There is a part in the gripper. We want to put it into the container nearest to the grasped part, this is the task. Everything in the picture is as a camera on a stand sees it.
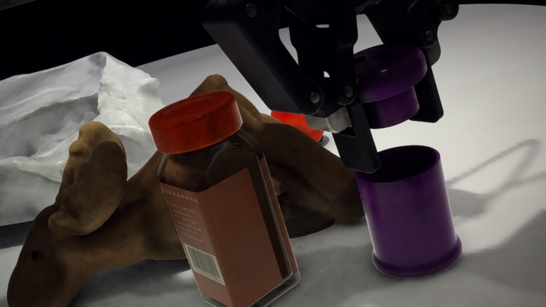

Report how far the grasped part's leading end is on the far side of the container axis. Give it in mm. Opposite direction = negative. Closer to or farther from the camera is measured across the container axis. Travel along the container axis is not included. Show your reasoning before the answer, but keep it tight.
Bottom at [389, 114], container at [396, 162]
Gap along the axis ≈ 25.0 mm
Pushed straight in, it lands at [399, 160]
Its miss has a component of 1.7 px away from the camera
Scale that way ≈ 0.79 px/mm
Offset = 1.7 / 0.79 = 2.2 mm
Answer: 2.2
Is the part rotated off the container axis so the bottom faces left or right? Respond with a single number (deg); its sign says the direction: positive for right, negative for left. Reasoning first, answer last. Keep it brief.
Bottom at [389, 114]
30 mm back along its center line: [372, 58]
If it were straight, that would be at [376, 55]
The difference has a component of 4.4 px left
At about 2.16 px/mm, that's 4.4 / 2.16 = 2.0 mm
Its rear end leans asin(2.0 / 30) = 4° that way, so its bottom points right
Answer: 4
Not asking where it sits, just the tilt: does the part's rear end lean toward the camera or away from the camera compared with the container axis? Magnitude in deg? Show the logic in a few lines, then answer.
Bottom at [389, 114]
30 mm back along its center line: [372, 58]
If it were straight, that would be at [376, 55]
The difference has a component of 1.1 px toward the camera
At about 0.51 px/mm, that's 1.1 / 0.51 = 2.2 mm
Its rear end leans asin(2.2 / 30) = 4° that way, so its bottom points away from the camera
Answer: toward, 4°
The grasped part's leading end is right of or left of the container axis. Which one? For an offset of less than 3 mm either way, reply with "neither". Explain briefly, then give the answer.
Bottom at [389, 114], container at [396, 162]
Gap along the axis ≈ 25.0 mm
Pushed straight in, it lands at [399, 160]
Its miss has a component of 3.8 px right
Scale that way ≈ 2.04 px/mm
Offset = 3.8 / 2.04 = 1.9 mm
Answer: neither
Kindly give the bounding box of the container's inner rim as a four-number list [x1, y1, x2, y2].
[357, 146, 436, 181]
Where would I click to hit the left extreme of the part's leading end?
[360, 122]
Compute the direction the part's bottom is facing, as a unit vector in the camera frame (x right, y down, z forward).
[0.34, 0.86, 0.39]
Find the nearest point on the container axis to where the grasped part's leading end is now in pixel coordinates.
[386, 116]
